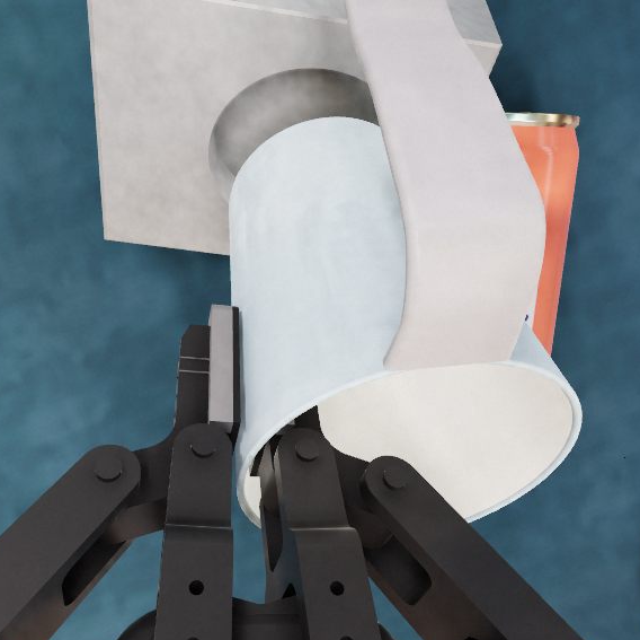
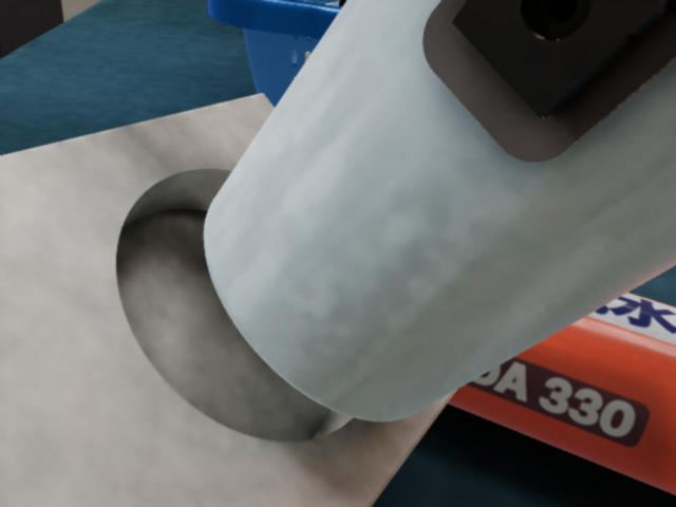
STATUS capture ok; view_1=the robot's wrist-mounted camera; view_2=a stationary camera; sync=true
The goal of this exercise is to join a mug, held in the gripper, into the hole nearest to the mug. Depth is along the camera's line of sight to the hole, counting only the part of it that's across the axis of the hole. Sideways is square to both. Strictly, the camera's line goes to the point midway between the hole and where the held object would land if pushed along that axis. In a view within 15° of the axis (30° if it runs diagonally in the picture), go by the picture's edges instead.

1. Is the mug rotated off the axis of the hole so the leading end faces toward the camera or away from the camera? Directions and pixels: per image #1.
Away
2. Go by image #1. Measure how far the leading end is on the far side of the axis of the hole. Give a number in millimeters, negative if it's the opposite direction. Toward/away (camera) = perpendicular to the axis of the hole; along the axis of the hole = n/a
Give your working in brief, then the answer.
Image #1: leading end at (321, 198), hole at (308, 162)
Image #2: leading end at (323, 295), hole at (264, 292)
Let g be the gap along the axis, d the offset away from image #1's camera, and s the offset to the right in image #1
s ≈ 4.4 mm
In image #1 it looks 12.1 mm out along the axis: 0.59 g + 0.81 d - 0.01 s = 12.1
In image #2 it looks 9.1 mm across the axis (down is positive): 1.0 d - 0.09 s = 9.1
Solving: g = 7.5 mm, d = 9.5 mm
So: +9.5
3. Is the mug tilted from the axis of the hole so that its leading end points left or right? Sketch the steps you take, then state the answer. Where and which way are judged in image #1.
Leading end at (321, 198)
50 mm back along its center line: (355, 305)
If it were straight, that would be at (324, 311)
The difference has a component of 31.5 px right
At about 3.52 px/mm, that's 31.5 / 3.52 = 8.9 mm
Its tail end leans asin(8.9 / 50) = 10° that way, so its leading end points left
So: Left
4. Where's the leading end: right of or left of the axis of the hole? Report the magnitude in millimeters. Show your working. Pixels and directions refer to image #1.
Leading end at (321, 198), hole at (308, 162)
Gap along the axis ≈ 7.6 mm
Pushed straight in, it lands at (321, 184)
Its miss has a component of 13.0 px right
Scale that way ≈ 2.97 px/mm
Offset = 13.0 / 2.97 = 4.4 mm
So: 4.4 mm right
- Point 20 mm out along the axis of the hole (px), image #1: (308, 201)
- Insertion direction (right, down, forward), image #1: [0.03, -0.77, 0.64]
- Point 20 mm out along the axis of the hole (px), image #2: (317, 245)
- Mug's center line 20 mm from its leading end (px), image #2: (384, 238)
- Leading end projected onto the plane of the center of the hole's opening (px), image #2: (304, 311)
